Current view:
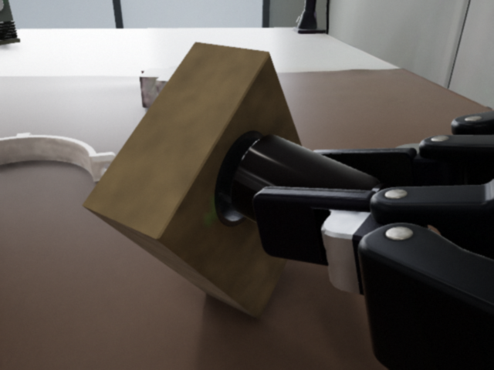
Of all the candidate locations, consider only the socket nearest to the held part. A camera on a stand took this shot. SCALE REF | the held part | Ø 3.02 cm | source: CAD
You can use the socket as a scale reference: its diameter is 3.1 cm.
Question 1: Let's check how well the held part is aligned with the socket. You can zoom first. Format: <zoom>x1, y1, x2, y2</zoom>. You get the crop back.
<zoom>150, 80, 340, 270</zoom>
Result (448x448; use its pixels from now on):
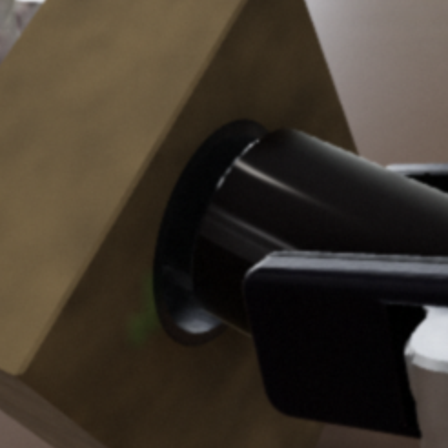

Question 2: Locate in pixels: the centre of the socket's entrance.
(223, 234)

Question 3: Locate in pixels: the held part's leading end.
(250, 221)

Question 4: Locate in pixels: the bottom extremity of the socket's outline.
(193, 333)

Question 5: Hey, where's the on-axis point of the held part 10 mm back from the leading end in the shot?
(305, 248)

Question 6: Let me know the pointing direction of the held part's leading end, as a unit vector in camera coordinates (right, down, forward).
[-0.79, -0.40, 0.46]

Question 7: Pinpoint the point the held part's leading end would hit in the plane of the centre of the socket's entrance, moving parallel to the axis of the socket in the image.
(232, 215)

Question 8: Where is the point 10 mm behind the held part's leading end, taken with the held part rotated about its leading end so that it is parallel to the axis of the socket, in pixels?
(309, 238)

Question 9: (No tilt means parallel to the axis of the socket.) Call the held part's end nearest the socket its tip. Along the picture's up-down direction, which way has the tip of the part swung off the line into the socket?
Upward

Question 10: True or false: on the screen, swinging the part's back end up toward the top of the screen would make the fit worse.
False

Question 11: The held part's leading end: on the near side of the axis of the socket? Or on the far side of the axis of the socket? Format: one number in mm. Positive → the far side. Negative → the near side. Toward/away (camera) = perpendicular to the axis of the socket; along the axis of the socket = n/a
+0.8

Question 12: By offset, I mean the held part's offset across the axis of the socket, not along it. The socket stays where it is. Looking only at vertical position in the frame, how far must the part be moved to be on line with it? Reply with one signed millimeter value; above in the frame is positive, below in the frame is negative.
-3.2 mm

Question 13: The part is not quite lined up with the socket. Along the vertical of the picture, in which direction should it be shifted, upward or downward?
Downward

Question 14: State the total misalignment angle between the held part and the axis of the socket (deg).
8°
